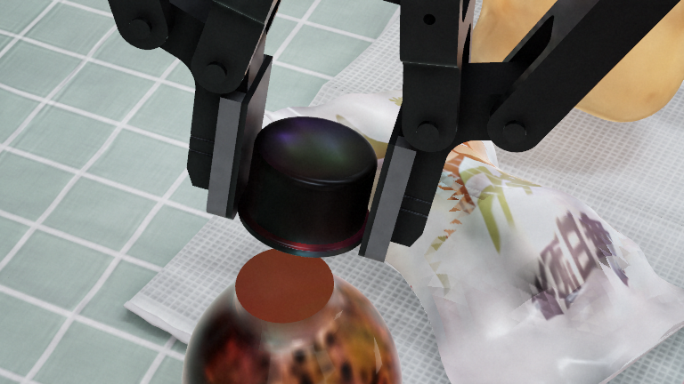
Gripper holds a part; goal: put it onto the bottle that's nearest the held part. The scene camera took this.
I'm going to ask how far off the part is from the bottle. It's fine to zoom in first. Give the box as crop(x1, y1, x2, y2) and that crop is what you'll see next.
crop(80, 84, 380, 384)
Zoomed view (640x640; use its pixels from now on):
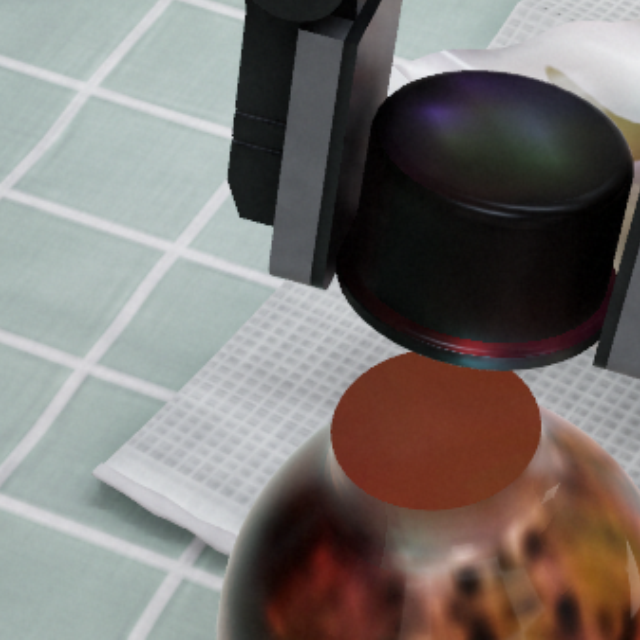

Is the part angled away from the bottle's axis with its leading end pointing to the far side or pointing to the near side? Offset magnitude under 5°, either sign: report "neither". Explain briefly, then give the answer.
Leading end at (476, 282)
20 mm back along its center line: (504, 142)
If it were straight, that would be at (469, 161)
The difference has a component of 20.7 px to the far side
At about 6.15 px/mm, that's 20.7 / 6.15 = 3.4 mm
Its upper end leans asin(3.4 / 20) = 10° that way, so its leading end points to the near side
Answer: Near side

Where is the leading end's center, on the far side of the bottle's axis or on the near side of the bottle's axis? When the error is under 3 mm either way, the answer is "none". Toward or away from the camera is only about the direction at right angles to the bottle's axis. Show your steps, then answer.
Leading end at (476, 282), bottle at (436, 426)
Gap along the axis ≈ 24.5 mm
Pushed straight on, it lands at (484, 415)
Its miss has a component of 8.0 px to the far side
Scale that way ≈ 6.16 px/mm
Offset = 8.0 / 6.16 = 1.3 mm
Answer: none

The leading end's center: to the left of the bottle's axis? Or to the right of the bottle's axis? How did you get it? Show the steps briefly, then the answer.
Leading end at (476, 282), bottle at (436, 426)
Gap along the axis ≈ 24.5 mm
Pushed straight on, it lands at (484, 415)
Its miss has a component of 49.1 px right
Scale that way ≈ 8.03 px/mm
Offset = 49.1 / 8.03 = 6.1 mm
Answer: Right
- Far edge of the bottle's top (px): (431, 347)
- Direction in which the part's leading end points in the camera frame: [-0.17, 0.81, 0.57]
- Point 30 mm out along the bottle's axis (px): (422, 261)
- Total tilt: 15°
